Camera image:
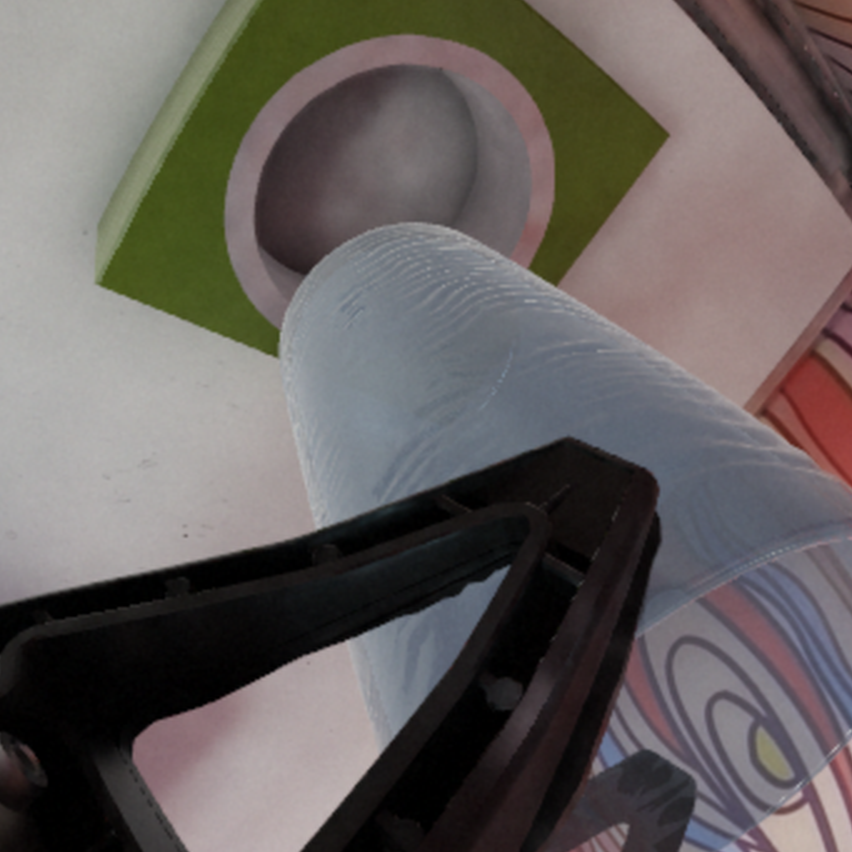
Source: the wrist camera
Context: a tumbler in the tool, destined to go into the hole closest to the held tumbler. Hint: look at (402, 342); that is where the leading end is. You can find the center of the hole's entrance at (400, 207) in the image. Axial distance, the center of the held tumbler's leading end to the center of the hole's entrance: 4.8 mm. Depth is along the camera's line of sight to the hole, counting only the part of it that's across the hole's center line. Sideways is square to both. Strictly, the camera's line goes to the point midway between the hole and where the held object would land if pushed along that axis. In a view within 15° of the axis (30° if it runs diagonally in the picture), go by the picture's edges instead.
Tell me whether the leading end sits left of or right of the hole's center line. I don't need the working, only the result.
left
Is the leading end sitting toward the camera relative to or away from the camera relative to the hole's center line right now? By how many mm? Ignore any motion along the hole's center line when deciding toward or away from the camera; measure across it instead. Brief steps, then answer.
Leading end at (402, 342), hole at (400, 207)
Gap along the axis ≈ 4.8 mm
Pushed straight in, it lands at (396, 334)
Its miss has a component of 97.2 px away from the camera
Scale that way ≈ 3.23 px/mm
Offset = 97.2 / 3.23 = 30.1 mm
Final answer: away, 30.1 mm
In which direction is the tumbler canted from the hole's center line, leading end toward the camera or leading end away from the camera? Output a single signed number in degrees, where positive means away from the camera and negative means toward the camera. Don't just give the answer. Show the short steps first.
If it were straight, the tumbler would be seen about 36° from end-on
It's seen about 29° from end-on
Its back end leans 36 - 29 = 7° toward the camera, so its leading end points away from the camera
Final answer: +7
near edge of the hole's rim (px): (315, 96)
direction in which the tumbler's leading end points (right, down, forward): [-0.33, -0.51, 0.80]
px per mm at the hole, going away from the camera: 3.5
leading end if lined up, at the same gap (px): (406, 214)
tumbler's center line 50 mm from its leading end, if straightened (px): (478, 453)
